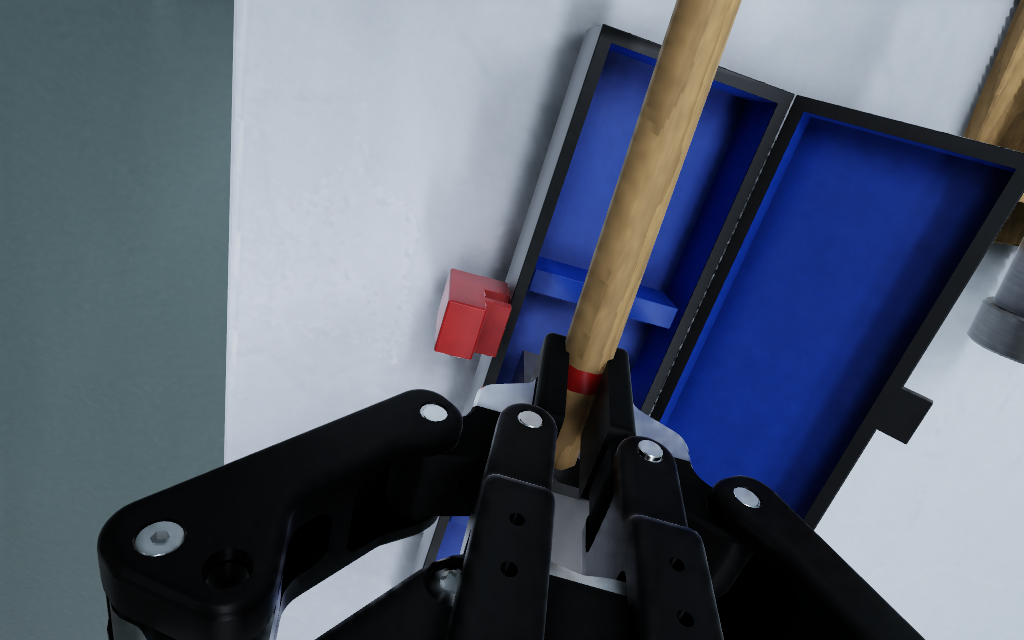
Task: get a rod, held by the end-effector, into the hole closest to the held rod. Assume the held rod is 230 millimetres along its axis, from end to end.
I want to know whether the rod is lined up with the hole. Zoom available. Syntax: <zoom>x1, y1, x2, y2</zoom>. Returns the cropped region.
<zoom>420, 320, 640, 540</zoom>
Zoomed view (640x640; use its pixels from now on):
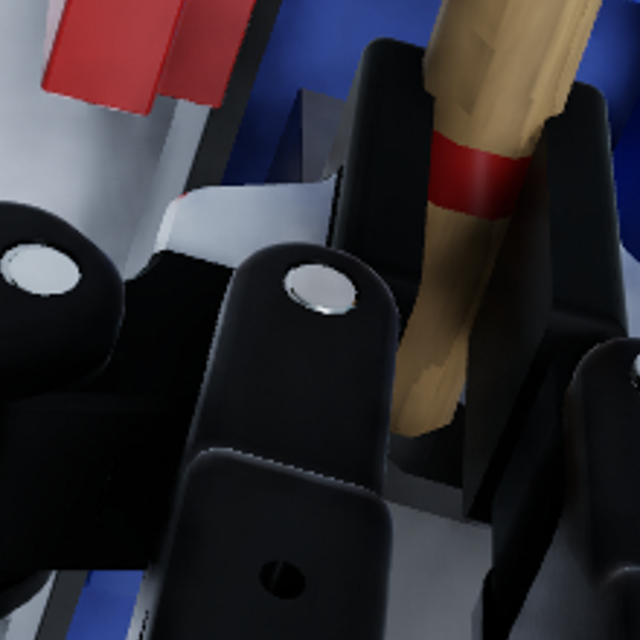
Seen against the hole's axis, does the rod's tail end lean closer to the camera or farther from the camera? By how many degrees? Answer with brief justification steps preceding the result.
Leading end at (383, 400)
30 mm back along its center line: (481, 113)
If it were straight, that would be at (498, 122)
The difference has a component of 2.5 px farther from the camera
At about 4.16 px/mm, that's 2.5 / 4.16 = 0.6 mm
Its tail end leans asin(0.6 / 30) = 1° that way, so its leading end points closer to the camera
=> 1° farther
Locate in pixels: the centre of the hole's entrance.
(430, 433)
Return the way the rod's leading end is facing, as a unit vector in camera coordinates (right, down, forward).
[-0.27, 0.91, 0.32]
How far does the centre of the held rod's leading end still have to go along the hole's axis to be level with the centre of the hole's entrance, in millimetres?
1.2 mm
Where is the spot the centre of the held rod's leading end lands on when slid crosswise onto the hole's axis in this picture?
(434, 422)
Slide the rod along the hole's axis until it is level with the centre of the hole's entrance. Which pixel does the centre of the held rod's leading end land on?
(379, 411)
